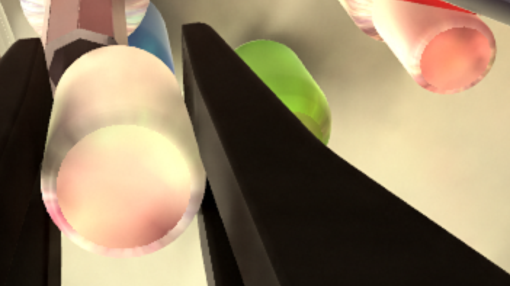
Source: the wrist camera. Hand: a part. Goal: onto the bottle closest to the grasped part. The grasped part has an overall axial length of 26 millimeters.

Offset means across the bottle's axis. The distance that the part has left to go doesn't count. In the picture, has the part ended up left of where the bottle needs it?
No

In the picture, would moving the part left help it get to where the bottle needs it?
Yes

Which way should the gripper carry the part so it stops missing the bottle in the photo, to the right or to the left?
It should carry it to the left.

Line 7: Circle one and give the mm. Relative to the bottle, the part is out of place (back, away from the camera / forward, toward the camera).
Back, away from the camera, 2.1 mm

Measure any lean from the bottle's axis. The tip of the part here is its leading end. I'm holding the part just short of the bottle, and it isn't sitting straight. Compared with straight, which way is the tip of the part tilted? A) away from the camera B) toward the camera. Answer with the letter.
A

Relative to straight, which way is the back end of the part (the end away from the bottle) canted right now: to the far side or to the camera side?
Camera side
